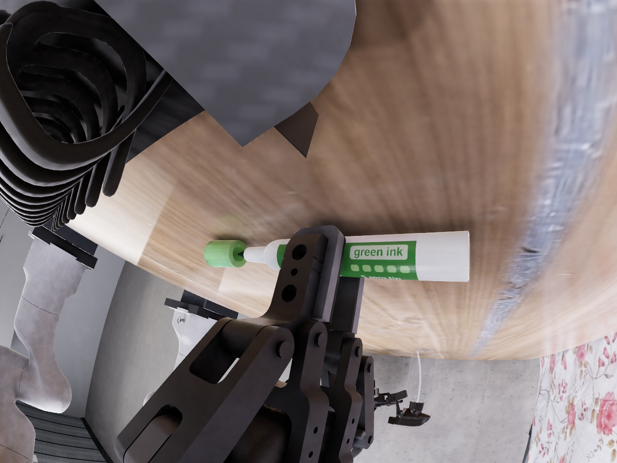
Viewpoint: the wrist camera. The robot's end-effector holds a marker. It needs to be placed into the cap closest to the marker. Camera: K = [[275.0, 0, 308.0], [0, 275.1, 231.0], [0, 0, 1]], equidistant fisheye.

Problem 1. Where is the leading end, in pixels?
(239, 254)
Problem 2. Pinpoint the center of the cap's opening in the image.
(238, 254)
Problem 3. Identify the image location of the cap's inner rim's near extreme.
(232, 253)
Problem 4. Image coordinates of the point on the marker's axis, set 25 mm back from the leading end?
(271, 255)
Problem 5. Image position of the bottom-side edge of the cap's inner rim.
(238, 262)
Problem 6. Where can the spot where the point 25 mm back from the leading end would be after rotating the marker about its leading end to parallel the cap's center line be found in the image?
(273, 254)
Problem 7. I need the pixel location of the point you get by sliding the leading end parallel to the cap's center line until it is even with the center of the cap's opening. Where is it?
(238, 254)
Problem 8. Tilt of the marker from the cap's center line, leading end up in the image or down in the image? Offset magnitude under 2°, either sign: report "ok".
ok
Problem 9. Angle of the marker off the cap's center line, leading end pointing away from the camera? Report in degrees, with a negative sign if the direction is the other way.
3
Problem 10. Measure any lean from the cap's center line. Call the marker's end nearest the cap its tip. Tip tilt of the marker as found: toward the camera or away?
As found, the tip is tilted 3° away from the camera.
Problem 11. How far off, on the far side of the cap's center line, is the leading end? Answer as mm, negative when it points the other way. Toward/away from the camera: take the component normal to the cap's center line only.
-0.4
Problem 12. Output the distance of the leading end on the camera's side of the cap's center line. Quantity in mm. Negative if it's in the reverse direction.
0.4
